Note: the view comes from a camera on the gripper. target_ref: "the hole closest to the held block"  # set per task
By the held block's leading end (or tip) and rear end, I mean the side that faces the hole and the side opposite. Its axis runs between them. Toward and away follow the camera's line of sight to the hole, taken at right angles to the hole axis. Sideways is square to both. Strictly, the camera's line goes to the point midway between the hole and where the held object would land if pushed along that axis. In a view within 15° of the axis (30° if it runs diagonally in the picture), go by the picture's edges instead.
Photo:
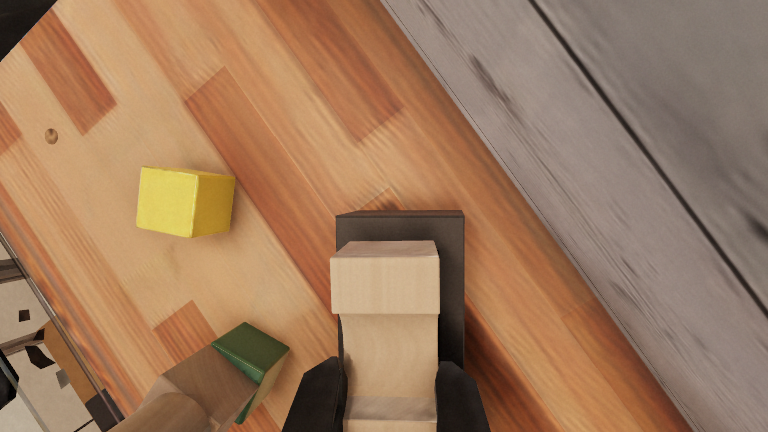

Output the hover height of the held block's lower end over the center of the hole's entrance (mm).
14
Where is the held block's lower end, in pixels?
[393, 327]
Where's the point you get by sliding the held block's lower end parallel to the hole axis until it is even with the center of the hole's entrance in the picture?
[398, 314]
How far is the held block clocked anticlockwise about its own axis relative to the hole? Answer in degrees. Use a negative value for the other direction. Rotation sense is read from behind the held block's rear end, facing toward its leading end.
1
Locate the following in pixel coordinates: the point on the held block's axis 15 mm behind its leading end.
[390, 345]
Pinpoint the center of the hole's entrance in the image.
[396, 332]
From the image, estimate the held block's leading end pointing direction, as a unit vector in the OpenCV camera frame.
[0.09, -0.08, 0.99]
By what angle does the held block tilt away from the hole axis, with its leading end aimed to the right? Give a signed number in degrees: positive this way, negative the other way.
-5
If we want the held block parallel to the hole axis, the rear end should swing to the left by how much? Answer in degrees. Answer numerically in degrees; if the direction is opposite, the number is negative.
5
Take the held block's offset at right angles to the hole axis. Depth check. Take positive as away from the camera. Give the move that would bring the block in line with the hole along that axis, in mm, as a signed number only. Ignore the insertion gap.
+7
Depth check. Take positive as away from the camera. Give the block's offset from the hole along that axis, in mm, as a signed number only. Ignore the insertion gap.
-7
